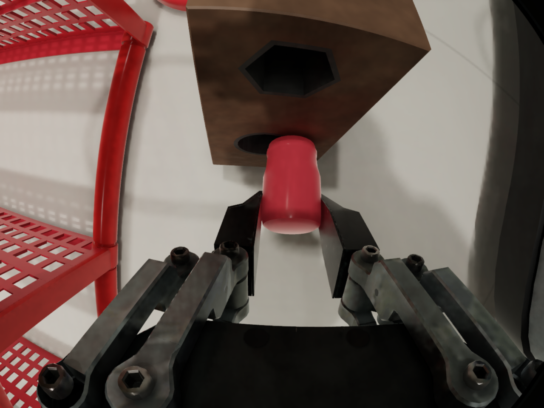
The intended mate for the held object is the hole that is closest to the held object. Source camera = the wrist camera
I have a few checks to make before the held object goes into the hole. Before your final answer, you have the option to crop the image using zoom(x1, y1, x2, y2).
zoom(200, 60, 410, 270)
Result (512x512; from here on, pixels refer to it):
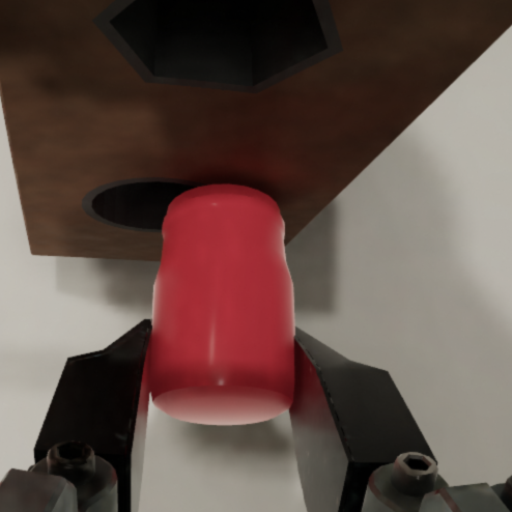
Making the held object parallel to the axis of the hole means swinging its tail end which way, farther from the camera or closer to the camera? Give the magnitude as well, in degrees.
Farther, 10.4°
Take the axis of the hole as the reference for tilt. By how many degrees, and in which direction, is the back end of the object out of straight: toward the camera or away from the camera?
10.4°, toward the camera
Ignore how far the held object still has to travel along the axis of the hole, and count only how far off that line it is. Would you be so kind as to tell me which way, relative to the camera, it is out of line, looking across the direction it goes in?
Toward the camera
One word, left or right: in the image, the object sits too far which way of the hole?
right
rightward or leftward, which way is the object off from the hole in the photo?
rightward
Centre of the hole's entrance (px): [158, 207]
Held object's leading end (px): [223, 214]
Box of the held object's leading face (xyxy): [166, 183, 279, 241]
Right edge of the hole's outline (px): [225, 208]
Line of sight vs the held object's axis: 59.2°
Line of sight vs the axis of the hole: 69.1°
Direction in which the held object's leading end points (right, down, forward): [0.03, -0.94, 0.33]
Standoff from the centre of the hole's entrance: 3 mm
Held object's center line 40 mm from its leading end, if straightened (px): [222, 408]
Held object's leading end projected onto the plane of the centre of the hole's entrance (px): [223, 200]
